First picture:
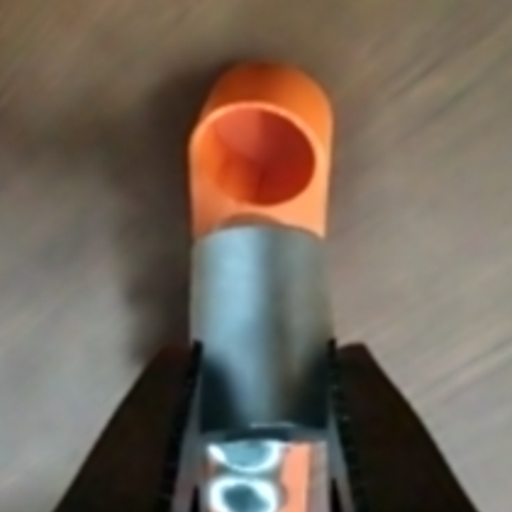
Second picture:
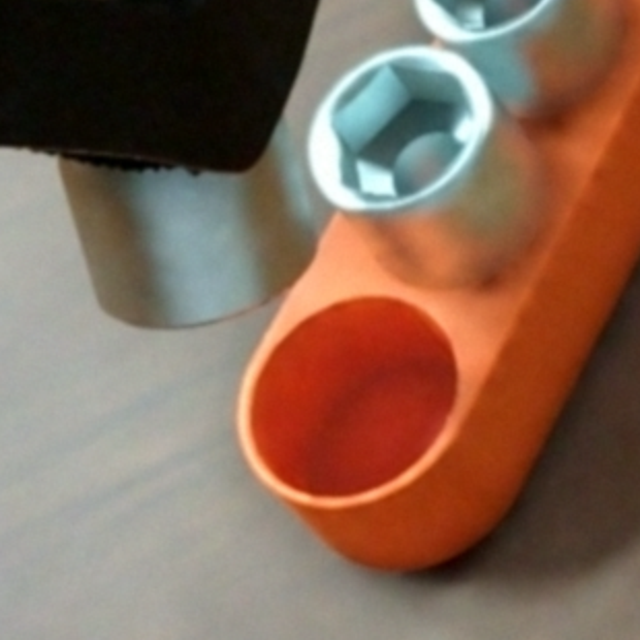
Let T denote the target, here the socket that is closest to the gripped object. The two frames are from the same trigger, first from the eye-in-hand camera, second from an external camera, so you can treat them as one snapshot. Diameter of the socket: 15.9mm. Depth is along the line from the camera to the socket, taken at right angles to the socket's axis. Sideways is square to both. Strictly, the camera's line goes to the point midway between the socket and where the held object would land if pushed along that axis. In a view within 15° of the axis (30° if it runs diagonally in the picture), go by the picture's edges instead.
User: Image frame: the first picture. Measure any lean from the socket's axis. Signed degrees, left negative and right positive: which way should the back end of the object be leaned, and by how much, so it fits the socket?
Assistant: -16°

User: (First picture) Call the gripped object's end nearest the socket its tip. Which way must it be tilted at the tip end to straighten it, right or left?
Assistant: right

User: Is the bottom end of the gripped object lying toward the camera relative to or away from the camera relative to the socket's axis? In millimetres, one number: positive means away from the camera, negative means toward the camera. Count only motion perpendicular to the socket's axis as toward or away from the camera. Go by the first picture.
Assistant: -1.2

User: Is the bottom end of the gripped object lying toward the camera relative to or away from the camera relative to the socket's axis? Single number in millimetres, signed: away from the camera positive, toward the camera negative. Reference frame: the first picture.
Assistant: -1.2

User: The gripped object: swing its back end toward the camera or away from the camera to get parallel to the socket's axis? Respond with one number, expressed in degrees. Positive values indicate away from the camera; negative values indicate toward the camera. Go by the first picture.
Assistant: -29

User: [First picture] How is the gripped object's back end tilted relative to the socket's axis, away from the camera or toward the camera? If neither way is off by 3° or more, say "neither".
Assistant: away

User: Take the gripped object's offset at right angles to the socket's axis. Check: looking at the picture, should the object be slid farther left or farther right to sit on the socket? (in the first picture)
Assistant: Farther left

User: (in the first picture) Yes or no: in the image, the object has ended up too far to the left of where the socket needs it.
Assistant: No
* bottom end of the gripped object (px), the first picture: (260, 245)
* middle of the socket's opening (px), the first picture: (256, 158)
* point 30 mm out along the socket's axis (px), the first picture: (208, 322)
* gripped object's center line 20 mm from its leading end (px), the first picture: (266, 432)
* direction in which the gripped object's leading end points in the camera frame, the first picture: [-0.02, -0.84, 0.54]
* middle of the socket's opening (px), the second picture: (352, 396)
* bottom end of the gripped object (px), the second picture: (209, 275)
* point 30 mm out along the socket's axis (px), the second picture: (177, 197)
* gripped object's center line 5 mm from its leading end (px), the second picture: (191, 212)
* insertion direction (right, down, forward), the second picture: [0.34, 0.45, 0.82]
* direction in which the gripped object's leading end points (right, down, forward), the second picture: [0.20, 0.86, 0.47]
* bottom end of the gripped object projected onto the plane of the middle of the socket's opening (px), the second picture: (311, 389)
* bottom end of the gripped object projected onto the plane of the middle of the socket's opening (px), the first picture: (281, 157)

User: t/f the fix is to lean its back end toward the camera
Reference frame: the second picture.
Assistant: true
